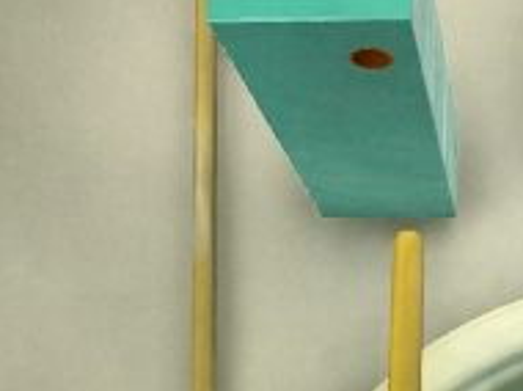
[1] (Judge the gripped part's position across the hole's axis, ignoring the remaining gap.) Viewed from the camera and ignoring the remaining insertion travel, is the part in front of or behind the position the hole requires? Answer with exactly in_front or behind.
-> in_front
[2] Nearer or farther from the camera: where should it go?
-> farther
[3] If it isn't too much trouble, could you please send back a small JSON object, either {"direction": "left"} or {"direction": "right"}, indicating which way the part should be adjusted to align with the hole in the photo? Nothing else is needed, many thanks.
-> {"direction": "left"}
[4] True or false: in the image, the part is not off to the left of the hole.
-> True
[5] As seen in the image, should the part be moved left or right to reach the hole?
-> Left
